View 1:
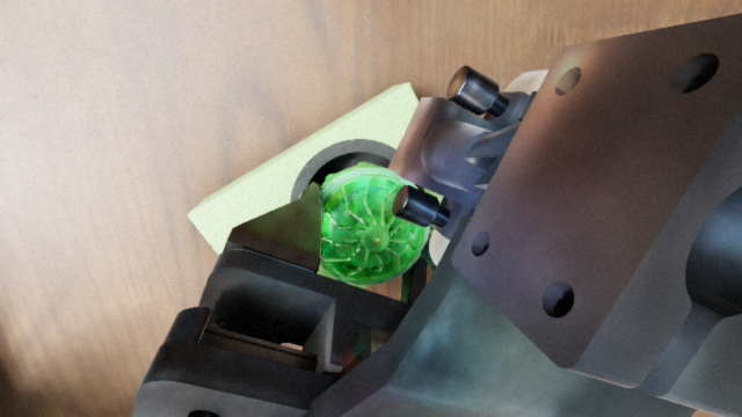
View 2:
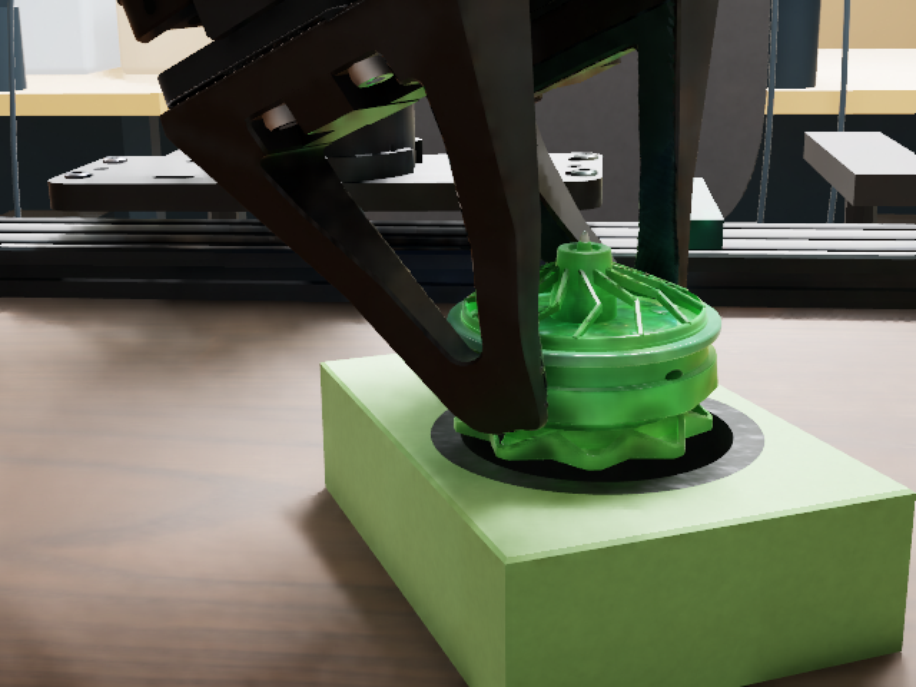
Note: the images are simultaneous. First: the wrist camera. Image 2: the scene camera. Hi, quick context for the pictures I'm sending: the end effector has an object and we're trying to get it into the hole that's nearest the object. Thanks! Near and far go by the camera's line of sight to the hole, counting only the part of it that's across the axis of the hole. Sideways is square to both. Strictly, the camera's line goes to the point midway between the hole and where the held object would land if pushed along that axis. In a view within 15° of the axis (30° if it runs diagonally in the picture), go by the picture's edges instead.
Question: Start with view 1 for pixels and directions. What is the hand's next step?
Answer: Move the object 3 mm toward the camera. Then push it straight in.
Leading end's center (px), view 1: (363, 214)
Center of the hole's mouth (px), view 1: (359, 207)
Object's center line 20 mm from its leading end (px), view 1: (370, 228)
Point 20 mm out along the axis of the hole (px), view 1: (365, 220)
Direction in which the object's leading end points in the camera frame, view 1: [-0.17, -0.27, 0.95]
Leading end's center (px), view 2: (581, 422)
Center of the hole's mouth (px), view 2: (595, 431)
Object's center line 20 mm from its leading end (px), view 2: (583, 322)
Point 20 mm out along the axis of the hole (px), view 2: (597, 331)
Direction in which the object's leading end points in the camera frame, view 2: [0.01, 0.96, 0.30]
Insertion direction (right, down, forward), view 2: [0.01, 0.96, 0.28]
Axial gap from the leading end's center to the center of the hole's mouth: 2 mm
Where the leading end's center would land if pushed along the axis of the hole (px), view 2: (581, 432)
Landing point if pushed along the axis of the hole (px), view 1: (362, 213)
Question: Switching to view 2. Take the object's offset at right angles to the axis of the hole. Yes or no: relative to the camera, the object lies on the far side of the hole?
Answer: No
